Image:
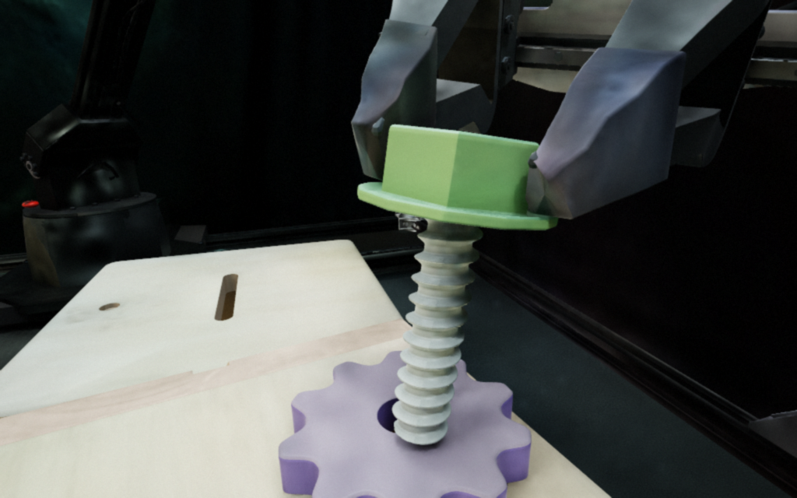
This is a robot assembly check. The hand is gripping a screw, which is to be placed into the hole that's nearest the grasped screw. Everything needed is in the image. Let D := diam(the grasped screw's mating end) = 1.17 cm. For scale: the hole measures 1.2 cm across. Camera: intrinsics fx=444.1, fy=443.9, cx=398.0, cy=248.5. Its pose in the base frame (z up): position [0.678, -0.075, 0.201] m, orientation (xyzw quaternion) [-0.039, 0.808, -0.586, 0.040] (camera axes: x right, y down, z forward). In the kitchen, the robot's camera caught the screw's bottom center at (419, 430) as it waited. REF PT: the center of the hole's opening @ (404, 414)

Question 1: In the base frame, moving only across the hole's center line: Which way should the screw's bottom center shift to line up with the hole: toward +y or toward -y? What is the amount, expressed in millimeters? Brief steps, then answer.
Move to the right ≈ -3.1 mm, along [-1.00, -0.09, 0.00]
Move away from the viewer ≈ 6.8 mm, along [0.09, -1.00, 0.00]
y: -3.1 × -0.09 + 6.8 × -1.0 = -6.5 mm
=> -y, 6.5 mm
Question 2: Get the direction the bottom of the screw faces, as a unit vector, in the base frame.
[0.14, 0.09, -0.99]
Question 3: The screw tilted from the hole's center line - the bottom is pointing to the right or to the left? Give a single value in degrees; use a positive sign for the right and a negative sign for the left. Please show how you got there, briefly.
Bottom at (419, 430)
50 mm back along its center line: (460, 184)
If it were straight, that would be at (418, 185)
The difference has a component of 43.4 px to the right
At about 5.83 px/mm, that's 43.4 / 5.83 = 7.4 mm
Its upper end leans asin(7.4 / 50) = 9° that way, so its bottom points to the left
=> -9
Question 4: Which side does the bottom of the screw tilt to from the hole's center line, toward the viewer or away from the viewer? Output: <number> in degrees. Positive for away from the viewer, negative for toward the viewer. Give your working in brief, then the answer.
If it were straight, the screw would be seen about 50° from end-on
It's seen about 55° from end-on
Its upper end leans 55 - 50 = 5° away from the viewer, so its bottom points toward the viewer
=> -5
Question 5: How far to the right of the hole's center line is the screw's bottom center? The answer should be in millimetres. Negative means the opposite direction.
3.1
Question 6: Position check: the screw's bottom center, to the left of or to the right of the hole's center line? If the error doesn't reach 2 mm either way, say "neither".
right
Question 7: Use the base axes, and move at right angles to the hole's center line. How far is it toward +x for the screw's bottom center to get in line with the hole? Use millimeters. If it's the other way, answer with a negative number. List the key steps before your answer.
Move to the right ≈ -3.1 mm, along [-1.00, -0.09, 0.00]
Move away from the viewer ≈ 6.8 mm, along [0.09, -1.00, 0.00]
x: -3.1 × -1.0 + 6.8 × 0.09 = 3.7 mm
=> 3.7
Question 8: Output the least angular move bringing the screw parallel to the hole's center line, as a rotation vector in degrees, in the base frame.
[-5, 8, 0]
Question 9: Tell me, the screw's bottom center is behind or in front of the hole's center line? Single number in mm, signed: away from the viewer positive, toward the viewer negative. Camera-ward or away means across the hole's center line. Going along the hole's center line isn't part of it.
-6.8
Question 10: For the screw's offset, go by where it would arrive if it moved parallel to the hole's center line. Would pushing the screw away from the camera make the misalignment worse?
No
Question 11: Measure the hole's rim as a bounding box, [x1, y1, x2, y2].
[377, 396, 432, 433]
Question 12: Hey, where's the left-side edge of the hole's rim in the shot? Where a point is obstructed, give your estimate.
(377, 414)
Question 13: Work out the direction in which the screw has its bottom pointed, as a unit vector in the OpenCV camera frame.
[-0.13, 0.96, 0.23]
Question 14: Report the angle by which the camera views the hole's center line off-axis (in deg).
52°
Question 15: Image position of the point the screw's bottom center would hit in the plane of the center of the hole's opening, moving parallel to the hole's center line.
(419, 436)
